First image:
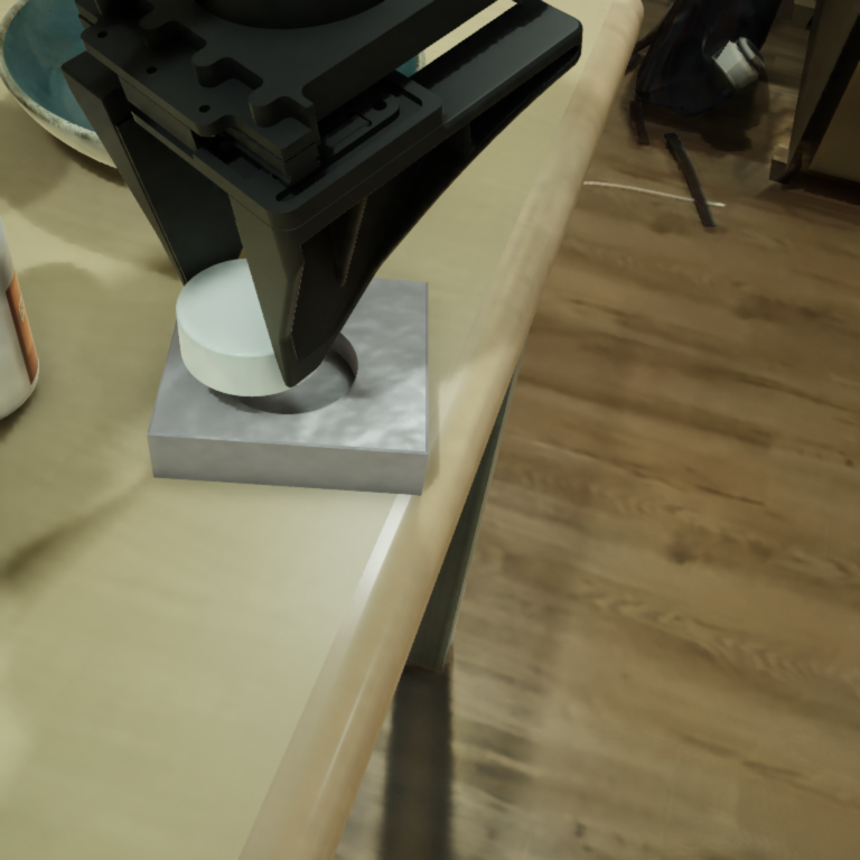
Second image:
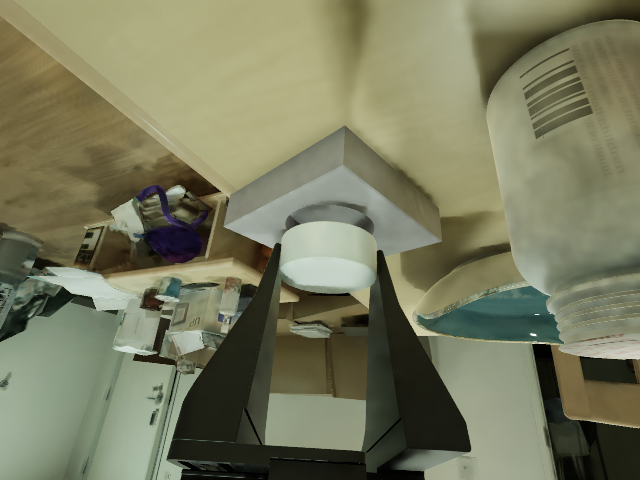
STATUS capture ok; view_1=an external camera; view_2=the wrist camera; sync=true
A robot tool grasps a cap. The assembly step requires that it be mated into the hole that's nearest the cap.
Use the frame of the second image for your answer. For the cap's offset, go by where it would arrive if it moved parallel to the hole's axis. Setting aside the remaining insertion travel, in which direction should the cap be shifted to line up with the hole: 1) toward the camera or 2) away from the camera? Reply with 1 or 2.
2

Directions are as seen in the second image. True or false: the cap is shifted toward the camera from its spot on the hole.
True

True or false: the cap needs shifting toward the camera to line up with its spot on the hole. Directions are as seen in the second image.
False
